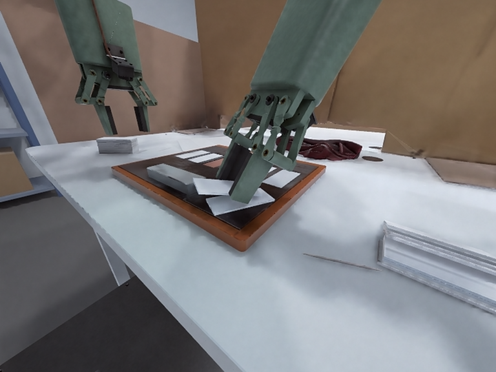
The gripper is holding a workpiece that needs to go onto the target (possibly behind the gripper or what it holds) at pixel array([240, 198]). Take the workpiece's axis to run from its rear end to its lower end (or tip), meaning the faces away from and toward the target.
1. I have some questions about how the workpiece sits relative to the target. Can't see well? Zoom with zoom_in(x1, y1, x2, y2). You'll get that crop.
zoom_in(140, 110, 310, 280)
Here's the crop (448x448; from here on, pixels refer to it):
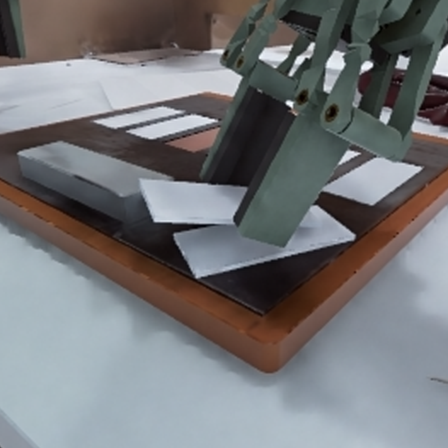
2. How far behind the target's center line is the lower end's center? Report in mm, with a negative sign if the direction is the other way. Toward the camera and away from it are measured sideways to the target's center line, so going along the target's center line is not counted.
1.5
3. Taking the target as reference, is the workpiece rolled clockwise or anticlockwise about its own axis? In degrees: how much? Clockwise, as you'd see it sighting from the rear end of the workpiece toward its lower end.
Clockwise, 1°
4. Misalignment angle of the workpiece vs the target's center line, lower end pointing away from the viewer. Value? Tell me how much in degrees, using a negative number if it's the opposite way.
-2
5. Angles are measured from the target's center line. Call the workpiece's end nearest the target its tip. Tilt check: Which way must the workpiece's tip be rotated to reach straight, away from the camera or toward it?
The tip must be rotated 2° away from the camera.
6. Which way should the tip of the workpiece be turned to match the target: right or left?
Right
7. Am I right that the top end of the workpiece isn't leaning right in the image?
No
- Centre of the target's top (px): [264, 234]
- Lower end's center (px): [231, 205]
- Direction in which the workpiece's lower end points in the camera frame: [-0.26, 0.90, 0.36]
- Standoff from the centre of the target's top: 13.9 mm
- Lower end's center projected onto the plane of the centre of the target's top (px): [232, 233]
